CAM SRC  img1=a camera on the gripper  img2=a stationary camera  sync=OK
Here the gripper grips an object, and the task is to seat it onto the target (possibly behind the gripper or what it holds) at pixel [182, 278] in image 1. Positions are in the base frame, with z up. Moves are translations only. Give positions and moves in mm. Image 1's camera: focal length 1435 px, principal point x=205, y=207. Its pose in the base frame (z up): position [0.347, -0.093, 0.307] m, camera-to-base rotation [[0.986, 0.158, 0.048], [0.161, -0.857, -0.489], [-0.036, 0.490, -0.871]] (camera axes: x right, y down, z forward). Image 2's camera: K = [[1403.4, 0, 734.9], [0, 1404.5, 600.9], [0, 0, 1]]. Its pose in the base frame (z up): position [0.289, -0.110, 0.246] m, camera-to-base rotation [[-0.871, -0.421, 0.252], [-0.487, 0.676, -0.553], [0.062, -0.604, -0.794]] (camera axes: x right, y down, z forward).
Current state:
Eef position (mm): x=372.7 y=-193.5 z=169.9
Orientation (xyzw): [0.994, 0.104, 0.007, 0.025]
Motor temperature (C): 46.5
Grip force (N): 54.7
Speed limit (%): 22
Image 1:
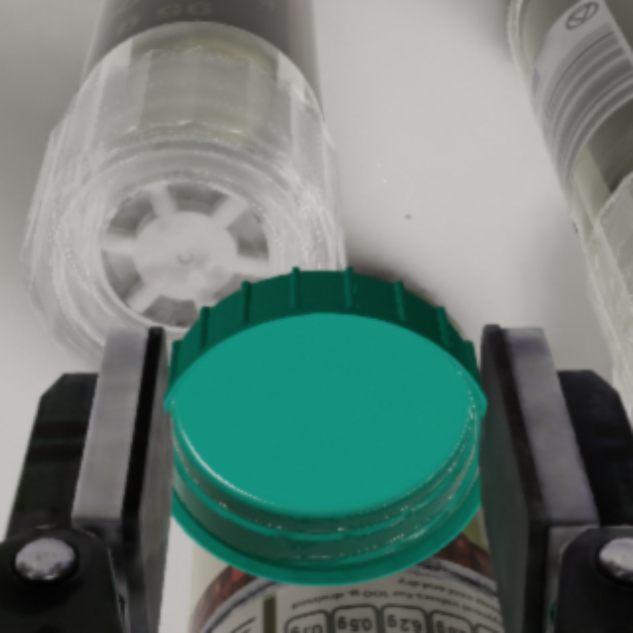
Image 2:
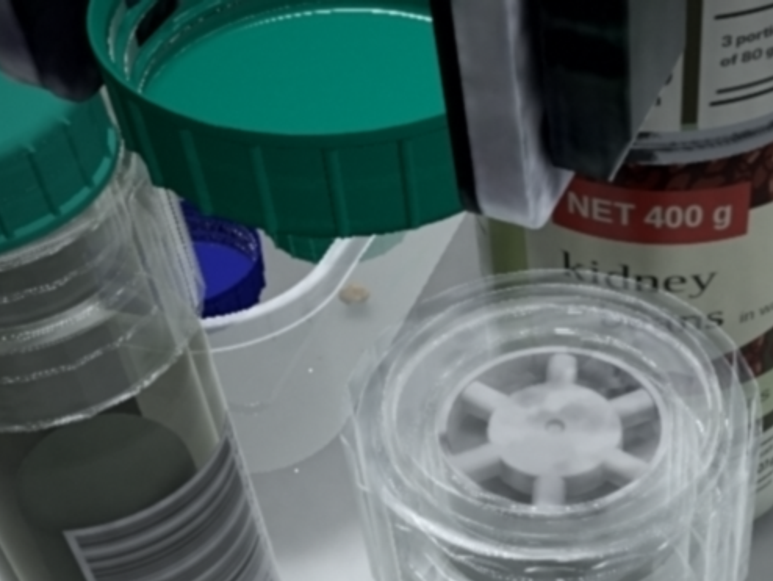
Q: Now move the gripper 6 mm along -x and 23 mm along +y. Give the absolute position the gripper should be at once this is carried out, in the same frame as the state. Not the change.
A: x=366.7 y=-170.5 z=169.9
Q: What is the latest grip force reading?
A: 54.7 N
